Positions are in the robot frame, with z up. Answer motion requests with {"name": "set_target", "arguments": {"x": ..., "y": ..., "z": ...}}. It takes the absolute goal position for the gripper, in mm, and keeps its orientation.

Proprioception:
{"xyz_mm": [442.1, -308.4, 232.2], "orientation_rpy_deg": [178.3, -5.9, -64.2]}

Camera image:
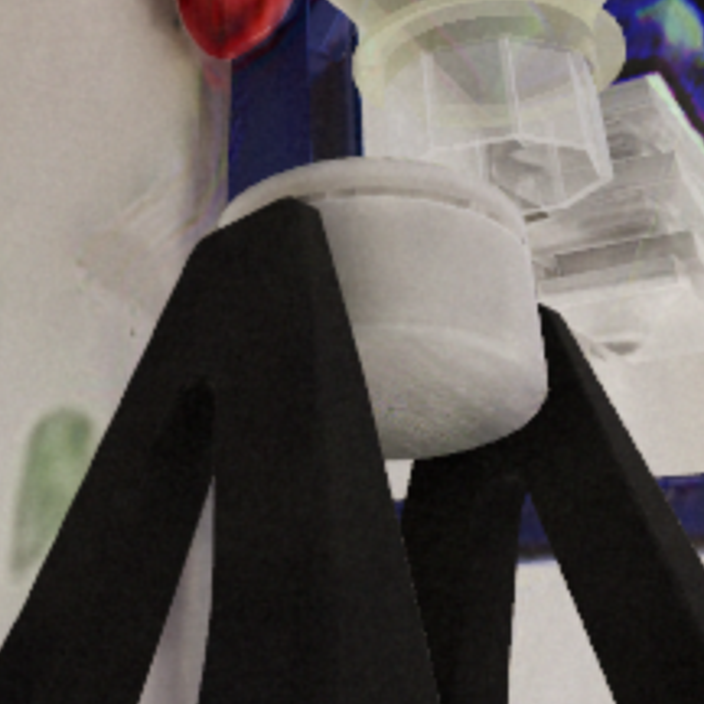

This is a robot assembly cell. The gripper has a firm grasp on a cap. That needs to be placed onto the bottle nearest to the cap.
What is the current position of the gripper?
[442.1, -308.4, 232.2]

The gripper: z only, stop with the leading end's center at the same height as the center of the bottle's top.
{"name": "set_target", "arguments": {"x": 442.1, "y": -308.4, "z": 223.0}}

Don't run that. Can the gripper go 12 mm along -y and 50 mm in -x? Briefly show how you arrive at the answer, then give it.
Now at [442.1, -308.4, 232.2]
Move by [-50.0, -12.0, 0.0]
x: 442.1 - 50.0 = 392.1
y: -308.4 - 12.0 = -320.4
z: 232.2 + 0.0 = 232.2
So: {"name": "set_target", "arguments": {"x": 392.1, "y": -320.4, "z": 232.2}}

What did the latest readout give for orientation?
[178.3, -5.9, -64.2]
